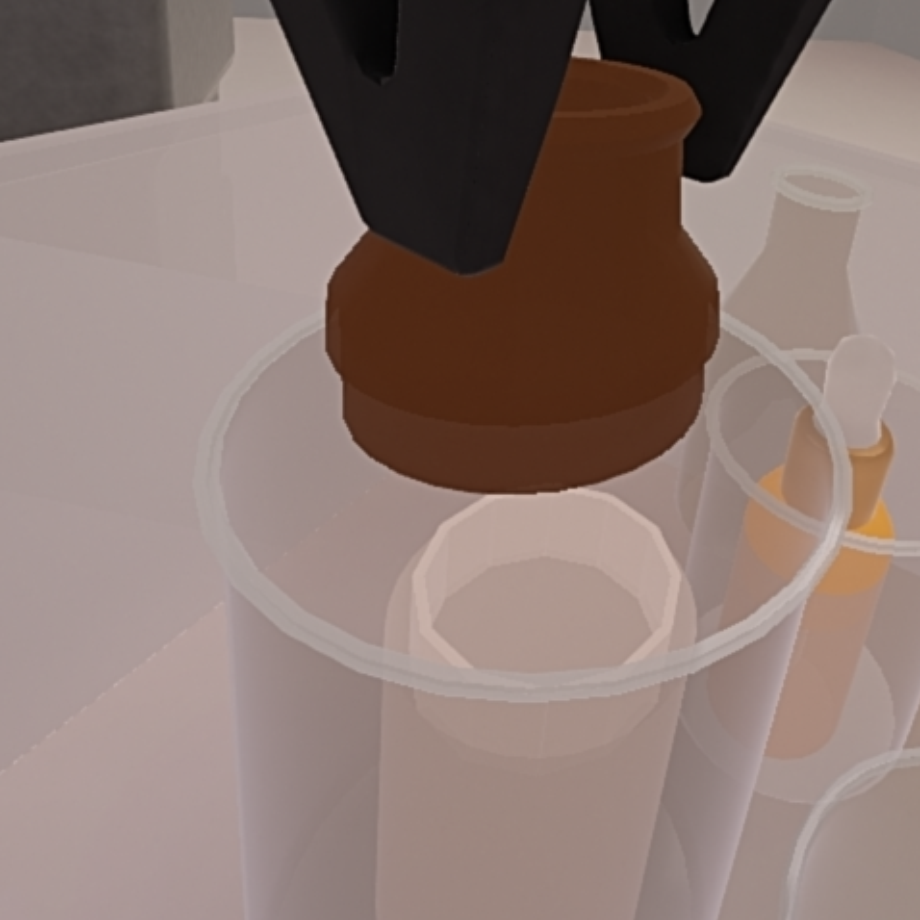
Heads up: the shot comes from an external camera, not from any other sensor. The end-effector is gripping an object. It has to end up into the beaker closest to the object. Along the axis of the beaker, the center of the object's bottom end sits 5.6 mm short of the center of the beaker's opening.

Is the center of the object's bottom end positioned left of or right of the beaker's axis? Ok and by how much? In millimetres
Left, 2.7 mm
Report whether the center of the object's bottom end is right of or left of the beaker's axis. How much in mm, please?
Left, 2.7 mm
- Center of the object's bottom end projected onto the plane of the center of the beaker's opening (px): [526, 422]
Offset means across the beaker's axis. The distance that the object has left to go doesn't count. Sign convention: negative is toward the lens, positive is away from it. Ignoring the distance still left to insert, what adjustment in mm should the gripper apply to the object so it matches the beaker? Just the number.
3.0
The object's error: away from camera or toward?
Toward the camera.
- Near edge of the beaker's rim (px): [528, 670]
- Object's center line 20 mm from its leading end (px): [533, 212]
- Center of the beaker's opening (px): [552, 407]
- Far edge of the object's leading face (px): [542, 304]
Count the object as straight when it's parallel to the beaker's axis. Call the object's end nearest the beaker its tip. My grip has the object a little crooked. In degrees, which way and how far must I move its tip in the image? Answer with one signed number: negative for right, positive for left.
5°
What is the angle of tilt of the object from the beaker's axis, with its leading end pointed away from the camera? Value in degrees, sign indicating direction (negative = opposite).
-4
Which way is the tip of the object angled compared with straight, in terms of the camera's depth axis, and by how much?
Toward the camera, 4°
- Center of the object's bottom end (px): [530, 381]
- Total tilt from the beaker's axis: 6°
